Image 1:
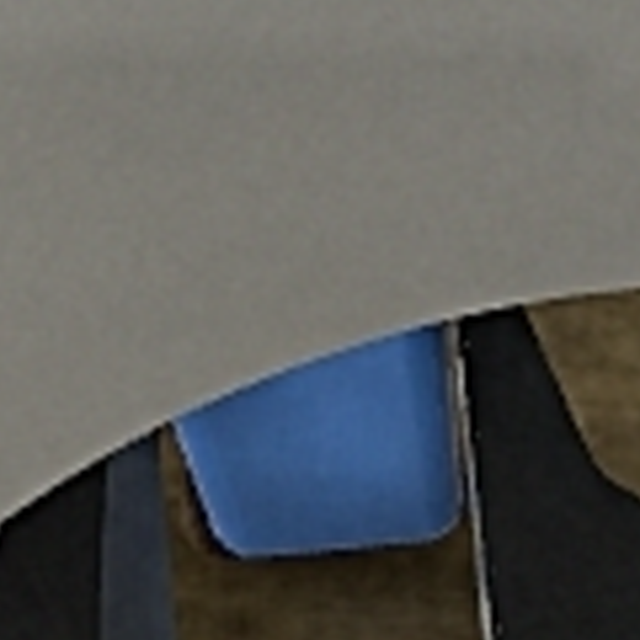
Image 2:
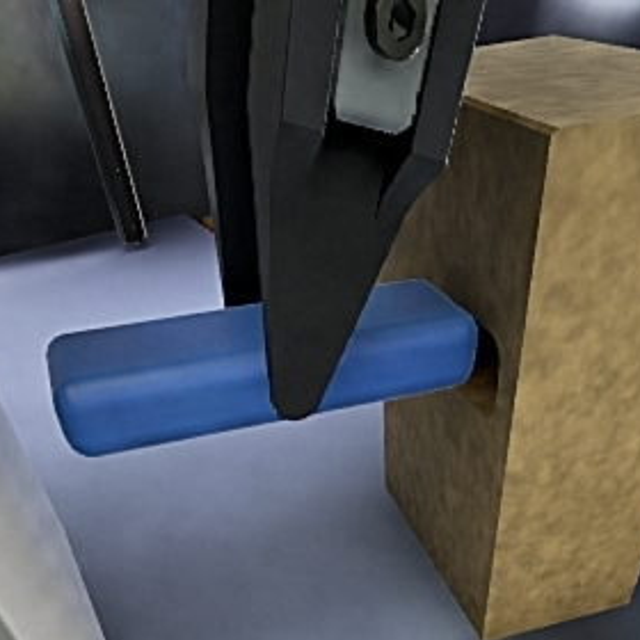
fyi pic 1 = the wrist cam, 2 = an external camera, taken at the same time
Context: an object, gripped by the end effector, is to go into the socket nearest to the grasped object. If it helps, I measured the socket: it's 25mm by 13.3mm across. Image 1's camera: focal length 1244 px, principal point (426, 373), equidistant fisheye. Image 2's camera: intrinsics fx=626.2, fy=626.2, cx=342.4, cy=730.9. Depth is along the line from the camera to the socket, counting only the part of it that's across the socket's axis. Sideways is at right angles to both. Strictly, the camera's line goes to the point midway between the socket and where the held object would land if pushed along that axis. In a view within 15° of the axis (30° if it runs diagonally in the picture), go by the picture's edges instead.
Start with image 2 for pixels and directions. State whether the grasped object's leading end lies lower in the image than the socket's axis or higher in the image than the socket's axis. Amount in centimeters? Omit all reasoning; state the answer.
0.47 cm higher
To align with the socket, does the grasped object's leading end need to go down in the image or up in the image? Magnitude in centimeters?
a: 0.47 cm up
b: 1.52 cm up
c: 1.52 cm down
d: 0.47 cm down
d
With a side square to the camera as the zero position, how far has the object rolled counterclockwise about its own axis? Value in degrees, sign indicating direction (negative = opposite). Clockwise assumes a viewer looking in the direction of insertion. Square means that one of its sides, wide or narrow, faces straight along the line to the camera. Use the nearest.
-22
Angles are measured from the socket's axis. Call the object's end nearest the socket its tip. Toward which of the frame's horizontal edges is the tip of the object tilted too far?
Toward the bottom edge
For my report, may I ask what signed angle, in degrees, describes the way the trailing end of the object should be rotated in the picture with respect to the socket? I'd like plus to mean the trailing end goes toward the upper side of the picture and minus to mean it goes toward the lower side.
-2°
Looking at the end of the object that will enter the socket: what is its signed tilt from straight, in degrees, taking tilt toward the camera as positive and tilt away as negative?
-5°
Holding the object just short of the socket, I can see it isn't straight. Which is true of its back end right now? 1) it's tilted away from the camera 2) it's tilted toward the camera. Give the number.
2
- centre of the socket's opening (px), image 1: (311, 496)
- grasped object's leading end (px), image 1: (343, 515)
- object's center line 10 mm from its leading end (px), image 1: (328, 449)
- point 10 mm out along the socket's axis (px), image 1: (302, 426)
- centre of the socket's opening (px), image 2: (467, 357)
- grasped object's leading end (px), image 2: (454, 329)
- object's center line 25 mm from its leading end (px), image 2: (319, 352)
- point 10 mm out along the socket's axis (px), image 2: (414, 369)
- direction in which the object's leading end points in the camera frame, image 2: [0.94, -0.29, 0.20]
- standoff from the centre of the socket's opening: 0.16 cm
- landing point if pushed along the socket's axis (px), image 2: (462, 327)
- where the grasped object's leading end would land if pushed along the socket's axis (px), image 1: (344, 525)
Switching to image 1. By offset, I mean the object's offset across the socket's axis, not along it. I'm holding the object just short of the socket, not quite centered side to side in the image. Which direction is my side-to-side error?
Rightward.
